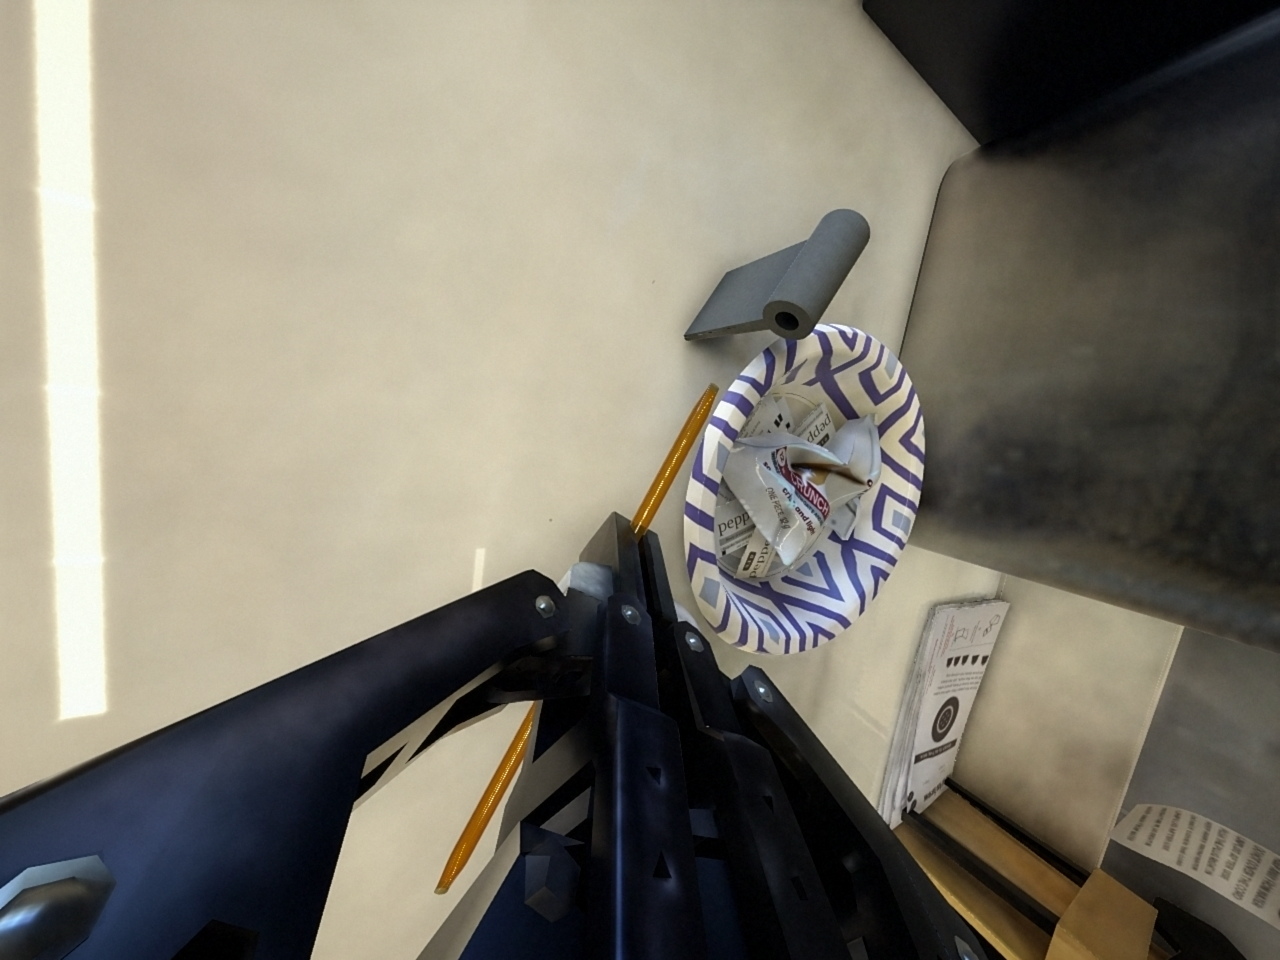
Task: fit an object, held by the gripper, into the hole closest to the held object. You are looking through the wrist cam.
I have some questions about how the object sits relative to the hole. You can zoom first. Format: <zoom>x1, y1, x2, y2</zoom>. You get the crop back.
<zoom>650, 260, 890, 500</zoom>
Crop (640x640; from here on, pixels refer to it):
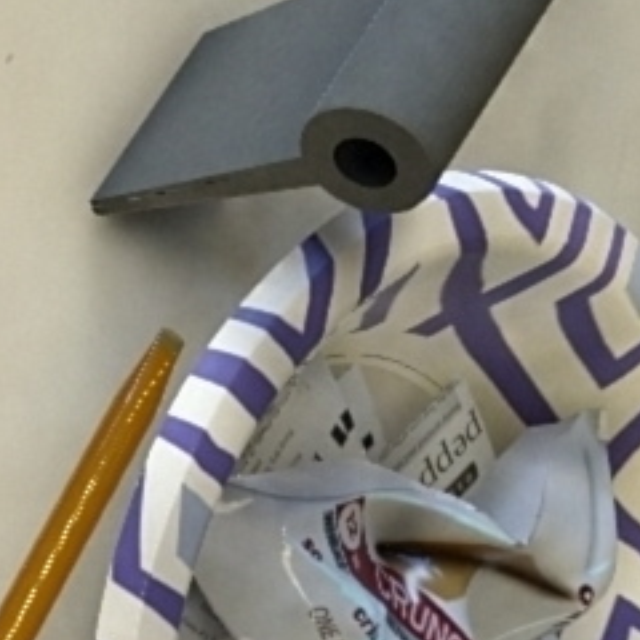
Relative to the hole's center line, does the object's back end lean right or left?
Right
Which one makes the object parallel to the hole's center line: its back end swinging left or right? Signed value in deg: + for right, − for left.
-4.4
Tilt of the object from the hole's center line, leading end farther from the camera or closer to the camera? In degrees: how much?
Closer, 2.8 degrees
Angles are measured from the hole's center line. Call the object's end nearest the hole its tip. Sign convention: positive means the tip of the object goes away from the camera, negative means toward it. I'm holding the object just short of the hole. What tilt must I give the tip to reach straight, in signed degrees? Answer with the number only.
2.8
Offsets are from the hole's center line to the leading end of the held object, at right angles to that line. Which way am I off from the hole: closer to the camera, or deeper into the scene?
Deeper into the scene.
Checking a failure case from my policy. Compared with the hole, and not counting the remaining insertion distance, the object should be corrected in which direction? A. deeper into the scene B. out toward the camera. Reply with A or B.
B
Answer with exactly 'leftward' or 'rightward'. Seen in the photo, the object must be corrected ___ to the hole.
rightward
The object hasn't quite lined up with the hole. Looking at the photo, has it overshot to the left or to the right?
It has overshot to the left.
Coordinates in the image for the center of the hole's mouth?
(364, 163)
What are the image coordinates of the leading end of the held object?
(173, 335)
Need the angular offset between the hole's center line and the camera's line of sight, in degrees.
53.7 degrees
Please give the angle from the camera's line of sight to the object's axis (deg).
68.1 degrees
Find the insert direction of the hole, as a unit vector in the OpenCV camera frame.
[0.55, -0.83, 0.12]
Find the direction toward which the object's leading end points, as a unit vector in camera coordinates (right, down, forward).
[0.48, -0.87, 0.07]
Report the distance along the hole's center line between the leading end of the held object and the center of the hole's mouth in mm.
27.4 mm
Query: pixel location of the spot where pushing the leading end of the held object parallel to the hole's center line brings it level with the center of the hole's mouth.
(290, 156)
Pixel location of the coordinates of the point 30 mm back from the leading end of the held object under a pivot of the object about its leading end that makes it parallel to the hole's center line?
(38, 542)
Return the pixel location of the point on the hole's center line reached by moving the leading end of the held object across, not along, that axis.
(243, 352)
